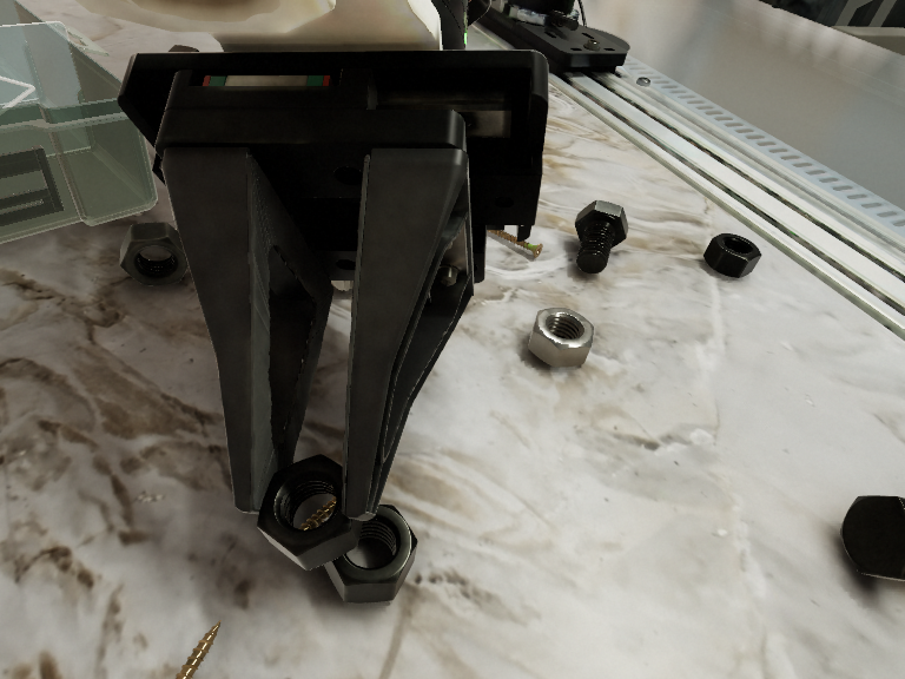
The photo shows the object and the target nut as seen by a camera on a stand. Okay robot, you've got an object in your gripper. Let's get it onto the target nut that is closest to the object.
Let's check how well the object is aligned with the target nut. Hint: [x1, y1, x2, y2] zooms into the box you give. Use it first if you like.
[170, 359, 490, 679]
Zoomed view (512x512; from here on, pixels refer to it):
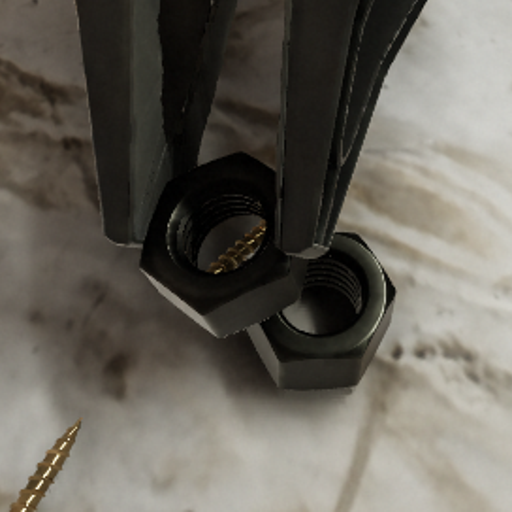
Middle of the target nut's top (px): (321, 290)
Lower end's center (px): (239, 257)
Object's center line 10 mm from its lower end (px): (224, 230)
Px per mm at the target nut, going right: 6.5
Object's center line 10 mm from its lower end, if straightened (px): (237, 222)
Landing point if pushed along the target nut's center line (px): (241, 279)
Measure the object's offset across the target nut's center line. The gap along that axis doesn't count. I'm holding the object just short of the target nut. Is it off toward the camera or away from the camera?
It's off away from the camera.
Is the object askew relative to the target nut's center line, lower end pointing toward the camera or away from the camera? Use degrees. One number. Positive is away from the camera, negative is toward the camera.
6
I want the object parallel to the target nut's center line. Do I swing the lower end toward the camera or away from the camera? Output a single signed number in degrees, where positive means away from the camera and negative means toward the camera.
-6
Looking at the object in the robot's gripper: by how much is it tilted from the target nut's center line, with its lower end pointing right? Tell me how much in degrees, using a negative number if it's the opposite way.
10
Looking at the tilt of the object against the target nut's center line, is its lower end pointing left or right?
Right
